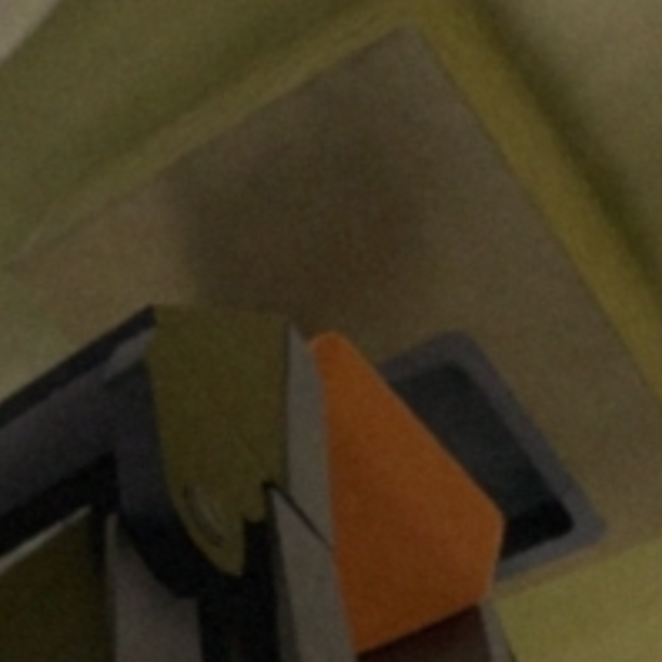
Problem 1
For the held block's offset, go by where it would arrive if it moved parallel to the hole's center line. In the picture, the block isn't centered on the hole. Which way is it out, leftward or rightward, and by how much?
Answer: Leftward, 11.3 mm

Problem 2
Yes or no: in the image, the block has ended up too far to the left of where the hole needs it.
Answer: Yes

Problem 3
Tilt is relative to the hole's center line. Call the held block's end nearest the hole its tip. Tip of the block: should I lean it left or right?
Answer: Left.

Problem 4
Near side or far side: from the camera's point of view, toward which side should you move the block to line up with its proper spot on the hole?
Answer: Far side

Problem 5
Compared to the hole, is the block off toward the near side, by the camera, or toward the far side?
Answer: Toward the near side, 17.0 mm.

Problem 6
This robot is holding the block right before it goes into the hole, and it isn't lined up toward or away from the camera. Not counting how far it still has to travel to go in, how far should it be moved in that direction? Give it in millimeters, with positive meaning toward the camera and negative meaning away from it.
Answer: -17.0 mm

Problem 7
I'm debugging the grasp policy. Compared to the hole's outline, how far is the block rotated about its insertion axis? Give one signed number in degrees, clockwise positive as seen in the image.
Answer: -7°

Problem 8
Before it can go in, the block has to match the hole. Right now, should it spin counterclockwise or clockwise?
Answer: clockwise
